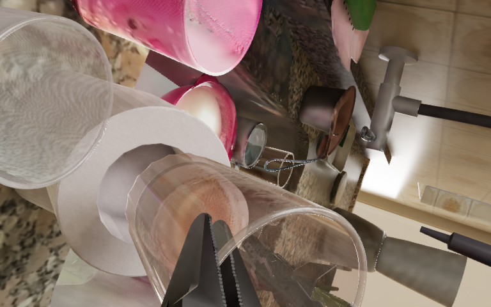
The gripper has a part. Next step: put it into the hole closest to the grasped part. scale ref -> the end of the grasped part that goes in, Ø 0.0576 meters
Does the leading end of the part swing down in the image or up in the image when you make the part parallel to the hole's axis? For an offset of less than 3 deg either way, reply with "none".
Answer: none
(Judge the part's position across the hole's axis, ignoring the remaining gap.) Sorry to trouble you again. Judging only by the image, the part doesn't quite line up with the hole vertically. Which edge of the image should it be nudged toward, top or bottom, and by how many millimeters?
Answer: Bottom, 10.3 mm
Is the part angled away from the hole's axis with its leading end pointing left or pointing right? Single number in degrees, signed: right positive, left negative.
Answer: -0.7
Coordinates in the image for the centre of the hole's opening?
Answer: x=152, y=195
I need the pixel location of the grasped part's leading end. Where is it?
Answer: x=177, y=203
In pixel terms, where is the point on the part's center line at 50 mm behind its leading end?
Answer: x=224, y=248
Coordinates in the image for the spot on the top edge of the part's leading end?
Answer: x=174, y=152
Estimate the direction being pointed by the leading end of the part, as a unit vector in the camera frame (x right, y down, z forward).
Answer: [-0.48, -0.26, 0.84]
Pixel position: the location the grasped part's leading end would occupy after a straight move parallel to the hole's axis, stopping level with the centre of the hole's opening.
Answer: x=152, y=177
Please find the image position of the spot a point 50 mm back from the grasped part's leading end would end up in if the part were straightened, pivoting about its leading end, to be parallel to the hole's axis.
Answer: x=222, y=249
